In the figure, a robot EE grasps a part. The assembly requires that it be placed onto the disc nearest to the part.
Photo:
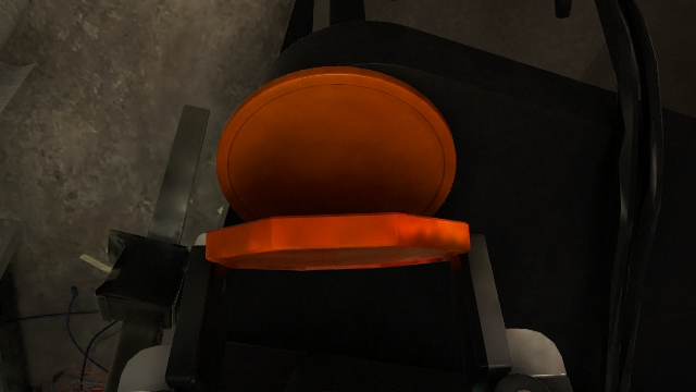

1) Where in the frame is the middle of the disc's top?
(336, 176)
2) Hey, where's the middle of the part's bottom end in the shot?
(339, 233)
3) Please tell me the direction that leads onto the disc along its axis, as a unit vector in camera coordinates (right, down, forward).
[-0.03, -0.71, 0.71]
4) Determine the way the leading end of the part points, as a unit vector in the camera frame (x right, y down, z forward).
[-0.03, -0.98, 0.19]
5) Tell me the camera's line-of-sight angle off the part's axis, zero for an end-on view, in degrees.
82°
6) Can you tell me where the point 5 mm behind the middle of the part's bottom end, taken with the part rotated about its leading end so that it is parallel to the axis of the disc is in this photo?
(339, 248)
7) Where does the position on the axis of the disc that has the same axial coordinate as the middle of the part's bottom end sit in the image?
(337, 222)
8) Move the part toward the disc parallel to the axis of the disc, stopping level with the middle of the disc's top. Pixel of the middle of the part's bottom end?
(338, 187)
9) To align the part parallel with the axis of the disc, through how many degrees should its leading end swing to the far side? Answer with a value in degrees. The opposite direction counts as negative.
34
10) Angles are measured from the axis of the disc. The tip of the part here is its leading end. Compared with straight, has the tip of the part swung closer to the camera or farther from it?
closer
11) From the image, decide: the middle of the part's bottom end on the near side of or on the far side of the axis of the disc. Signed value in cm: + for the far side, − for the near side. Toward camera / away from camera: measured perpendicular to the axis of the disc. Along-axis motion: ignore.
0.43
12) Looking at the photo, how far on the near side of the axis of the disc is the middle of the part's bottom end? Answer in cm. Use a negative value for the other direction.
-0.43
